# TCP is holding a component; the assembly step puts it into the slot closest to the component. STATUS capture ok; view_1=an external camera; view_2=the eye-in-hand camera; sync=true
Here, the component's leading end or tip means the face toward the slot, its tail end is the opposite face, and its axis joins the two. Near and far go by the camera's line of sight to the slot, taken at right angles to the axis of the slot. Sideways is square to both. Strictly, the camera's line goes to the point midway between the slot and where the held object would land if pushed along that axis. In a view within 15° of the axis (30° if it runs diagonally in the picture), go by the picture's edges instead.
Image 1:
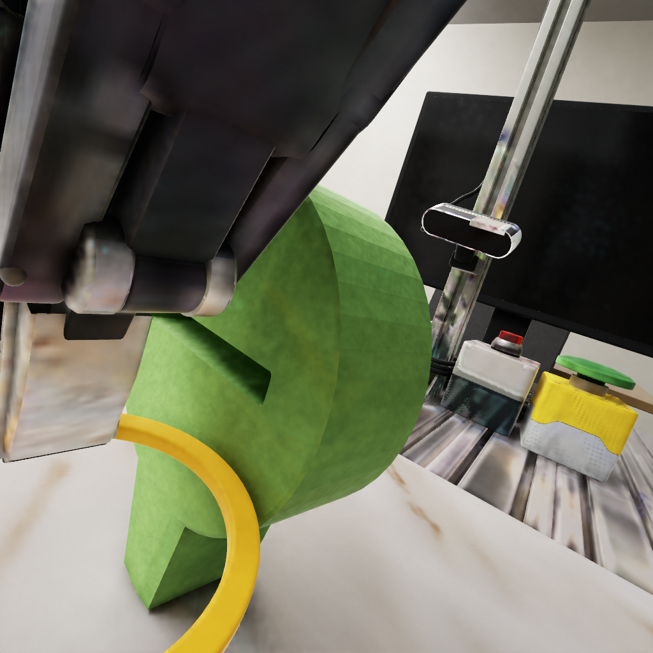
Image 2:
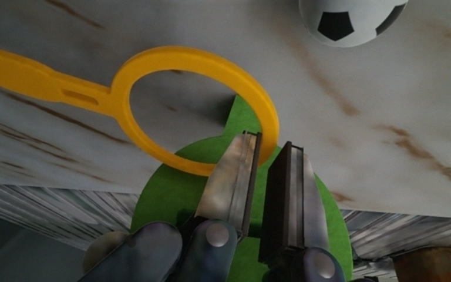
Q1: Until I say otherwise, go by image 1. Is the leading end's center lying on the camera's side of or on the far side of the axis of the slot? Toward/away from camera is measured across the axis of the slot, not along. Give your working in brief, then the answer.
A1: Image 1: leading end at [235, 480], slot at [197, 338]
Image 2: leading end at [187, 169], slot at [248, 227]
Let g be the gap along the axis, d the offset away from image 1's camera, and s the offset downward in image 1
s ≈ 34.4 mm
In image 1 it looks -10.5 mm out along the axis: 0.86 g + 0.5 d - 0.09 s = -10.5
In image 2 it looks -5.3 mm out along the axis: 0.37 g + 0.89 d + 0.25 s = -5.3
Solving: g = 0.6 mm, d = -15.9 mm
Final answer: Camera's side

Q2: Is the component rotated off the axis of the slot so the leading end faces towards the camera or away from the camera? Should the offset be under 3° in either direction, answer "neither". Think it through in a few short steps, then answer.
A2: Leading end at [235, 480]
30 mm back along its center line: [85, 527]
If it were straight, that would be at [87, 517]
The difference has a component of 1.5 px away from the camera
At about 2.28 px/mm, that's 1.5 / 2.28 = 0.7 mm
Its tail end leans asin(0.7 / 30) = 1° that way, so its leading end points towards the camera
Final answer: neither

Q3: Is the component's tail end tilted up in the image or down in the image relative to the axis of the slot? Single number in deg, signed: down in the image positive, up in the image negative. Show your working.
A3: Leading end at [235, 480]
30 mm back along its center line: [85, 527]
If it were straight, that would be at [87, 517]
The difference has a component of 10.4 px down in the image
At about 6.33 px/mm, that's 10.4 / 6.33 = 1.6 mm
Its tail end leans asin(1.6 / 30) = 3° that way, so its leading end points up in the image
Final answer: +3

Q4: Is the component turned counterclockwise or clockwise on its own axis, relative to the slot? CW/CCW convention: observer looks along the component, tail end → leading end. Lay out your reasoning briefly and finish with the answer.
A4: Across its leading end, its midline runs from [216, 453] to [258, 511]
Matched to the slot, that would run from [214, 457] to [260, 506]
So it's rolled about 8° clockwise
Final answer: Clockwise
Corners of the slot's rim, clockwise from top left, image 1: [153, 291], [272, 373], [262, 407], [147, 315]
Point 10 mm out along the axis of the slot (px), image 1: [160, 336]
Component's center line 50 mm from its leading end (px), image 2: [199, 87]
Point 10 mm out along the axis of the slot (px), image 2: [255, 220]
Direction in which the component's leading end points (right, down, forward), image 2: [-0.20, 0.59, 0.78]
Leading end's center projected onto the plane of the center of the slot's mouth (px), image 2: [187, 169]
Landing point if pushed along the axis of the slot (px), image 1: [237, 480]

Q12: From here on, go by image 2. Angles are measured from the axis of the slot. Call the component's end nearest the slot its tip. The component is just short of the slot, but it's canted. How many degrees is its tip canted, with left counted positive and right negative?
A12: -2°

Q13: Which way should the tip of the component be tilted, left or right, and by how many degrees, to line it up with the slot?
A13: Left, 2 degrees

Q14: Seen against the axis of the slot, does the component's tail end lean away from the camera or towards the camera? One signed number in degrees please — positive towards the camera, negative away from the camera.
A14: -3
